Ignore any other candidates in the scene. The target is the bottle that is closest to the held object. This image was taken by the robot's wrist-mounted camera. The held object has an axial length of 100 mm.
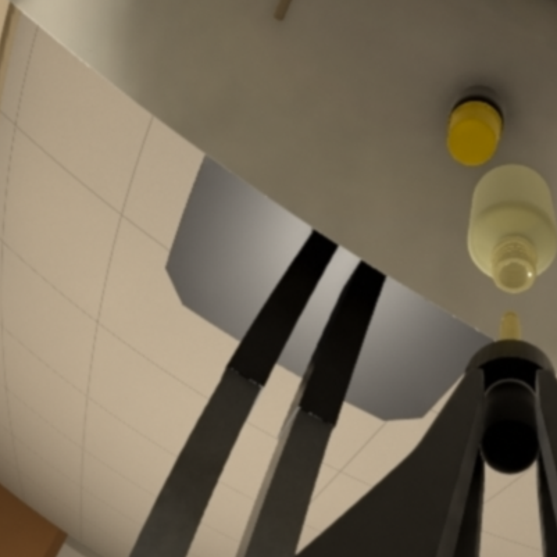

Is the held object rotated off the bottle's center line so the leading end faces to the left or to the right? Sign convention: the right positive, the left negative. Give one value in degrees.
0

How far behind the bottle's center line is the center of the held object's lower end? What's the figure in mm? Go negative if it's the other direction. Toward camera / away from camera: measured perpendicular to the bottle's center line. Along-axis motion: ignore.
5.6

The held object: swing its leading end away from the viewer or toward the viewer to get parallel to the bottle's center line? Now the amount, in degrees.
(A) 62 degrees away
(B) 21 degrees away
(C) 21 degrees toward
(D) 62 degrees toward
C

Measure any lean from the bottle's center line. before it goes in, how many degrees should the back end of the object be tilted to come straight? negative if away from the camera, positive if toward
-21°

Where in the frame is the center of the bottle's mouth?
(514, 275)

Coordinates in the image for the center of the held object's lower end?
(510, 316)

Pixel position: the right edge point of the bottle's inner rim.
(528, 275)

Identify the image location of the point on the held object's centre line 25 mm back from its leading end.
(510, 337)

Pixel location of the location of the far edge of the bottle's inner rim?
(514, 287)

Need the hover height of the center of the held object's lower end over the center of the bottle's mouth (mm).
19.5

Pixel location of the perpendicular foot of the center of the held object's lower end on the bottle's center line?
(515, 304)

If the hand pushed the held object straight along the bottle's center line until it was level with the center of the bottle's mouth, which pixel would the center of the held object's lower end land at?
(509, 287)
